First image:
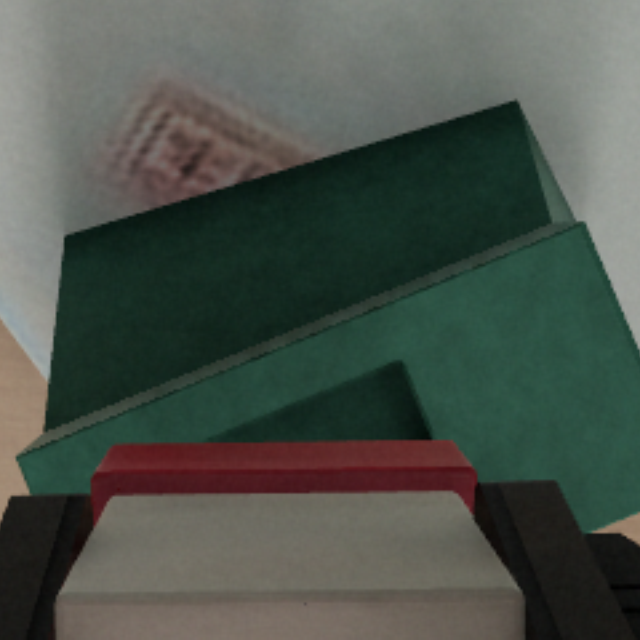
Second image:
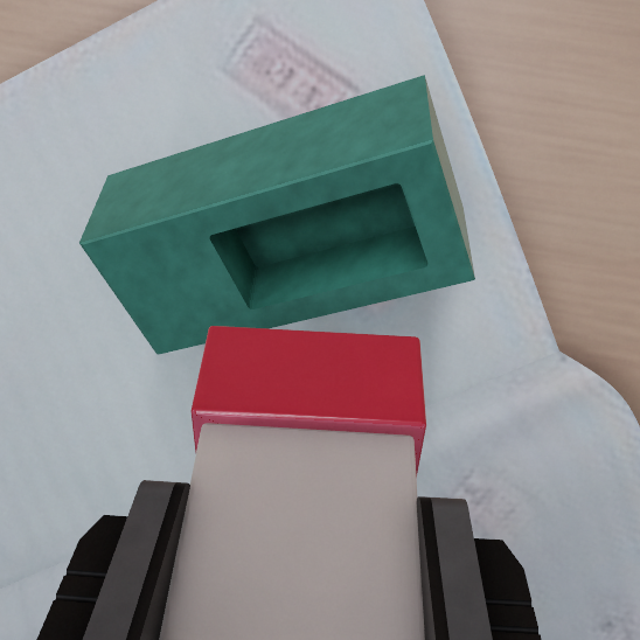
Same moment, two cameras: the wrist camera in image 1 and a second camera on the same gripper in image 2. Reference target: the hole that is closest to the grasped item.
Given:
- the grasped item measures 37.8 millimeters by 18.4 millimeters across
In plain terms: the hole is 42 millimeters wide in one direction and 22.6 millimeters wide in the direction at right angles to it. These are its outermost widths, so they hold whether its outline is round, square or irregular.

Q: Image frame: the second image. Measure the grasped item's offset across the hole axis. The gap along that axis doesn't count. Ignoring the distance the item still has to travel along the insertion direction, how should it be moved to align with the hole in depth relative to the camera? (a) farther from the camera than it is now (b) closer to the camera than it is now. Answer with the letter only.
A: b
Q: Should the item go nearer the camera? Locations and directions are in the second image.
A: Yes
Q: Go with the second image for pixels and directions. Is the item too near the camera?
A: No
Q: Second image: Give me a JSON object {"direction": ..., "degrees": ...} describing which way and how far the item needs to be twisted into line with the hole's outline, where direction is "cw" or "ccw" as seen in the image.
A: {"direction": "ccw", "degrees": 22}
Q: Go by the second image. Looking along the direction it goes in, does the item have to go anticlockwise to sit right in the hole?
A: Yes
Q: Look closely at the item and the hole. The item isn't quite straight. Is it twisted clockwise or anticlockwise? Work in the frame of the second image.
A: clockwise
